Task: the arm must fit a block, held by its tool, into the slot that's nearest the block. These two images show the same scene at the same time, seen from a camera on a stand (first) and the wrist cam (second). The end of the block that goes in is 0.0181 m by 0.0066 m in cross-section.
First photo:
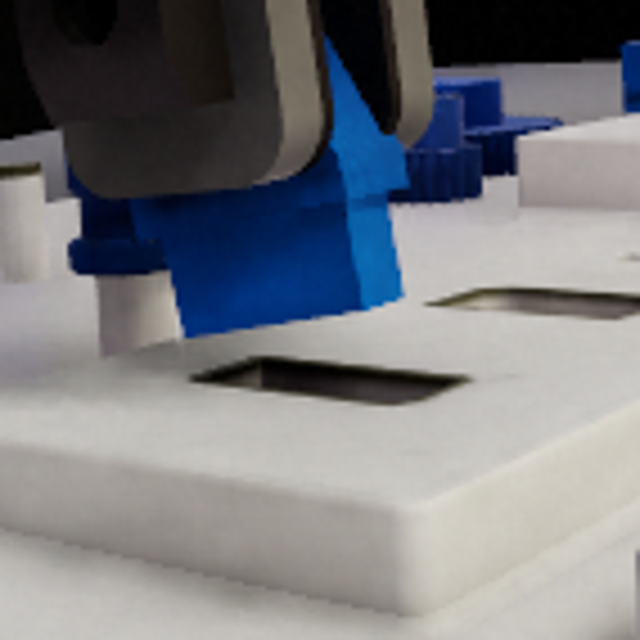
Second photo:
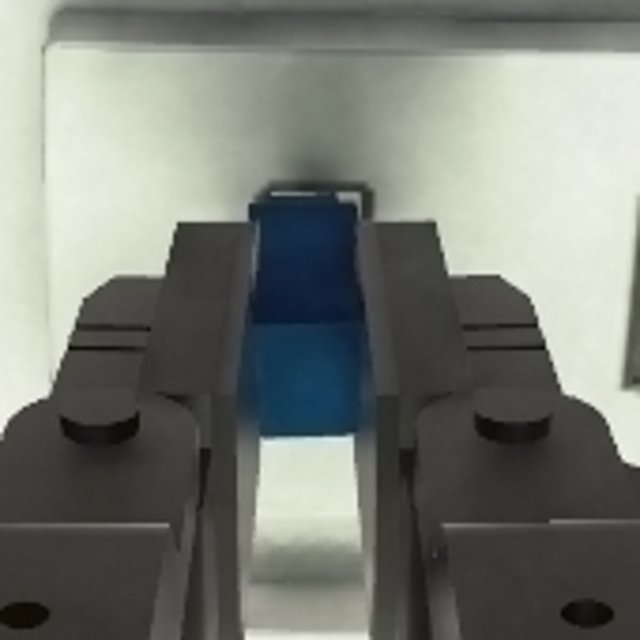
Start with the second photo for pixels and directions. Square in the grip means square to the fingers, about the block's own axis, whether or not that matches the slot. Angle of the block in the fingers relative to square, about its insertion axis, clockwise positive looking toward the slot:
-4°
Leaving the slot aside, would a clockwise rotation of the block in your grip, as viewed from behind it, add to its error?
No
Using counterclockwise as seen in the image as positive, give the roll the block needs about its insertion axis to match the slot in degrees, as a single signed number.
-6
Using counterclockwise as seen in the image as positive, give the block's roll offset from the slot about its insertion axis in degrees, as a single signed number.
6
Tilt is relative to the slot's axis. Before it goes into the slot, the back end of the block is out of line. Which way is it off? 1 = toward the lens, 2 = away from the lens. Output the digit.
1
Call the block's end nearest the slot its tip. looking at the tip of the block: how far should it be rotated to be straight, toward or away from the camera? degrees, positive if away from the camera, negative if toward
-10°
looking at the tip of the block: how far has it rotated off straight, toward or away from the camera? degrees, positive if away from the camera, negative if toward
+10°
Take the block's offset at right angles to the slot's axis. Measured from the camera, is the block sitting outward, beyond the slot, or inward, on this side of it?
Inward
